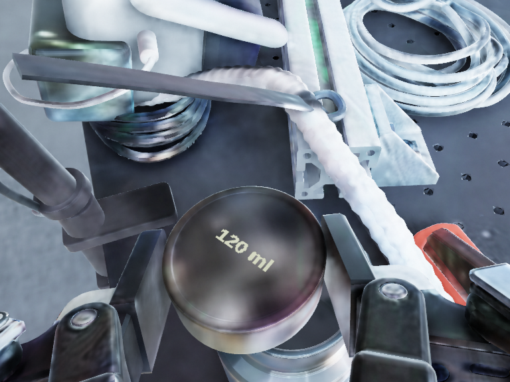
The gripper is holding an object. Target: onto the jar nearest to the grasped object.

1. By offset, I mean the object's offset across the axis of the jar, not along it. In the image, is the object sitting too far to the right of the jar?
No
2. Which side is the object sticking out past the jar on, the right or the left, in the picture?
left
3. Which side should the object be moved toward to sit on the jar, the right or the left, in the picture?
right
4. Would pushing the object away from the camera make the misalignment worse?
Yes
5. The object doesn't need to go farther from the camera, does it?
No, it doesn't.
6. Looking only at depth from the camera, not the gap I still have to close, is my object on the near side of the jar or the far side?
It's on the far side.
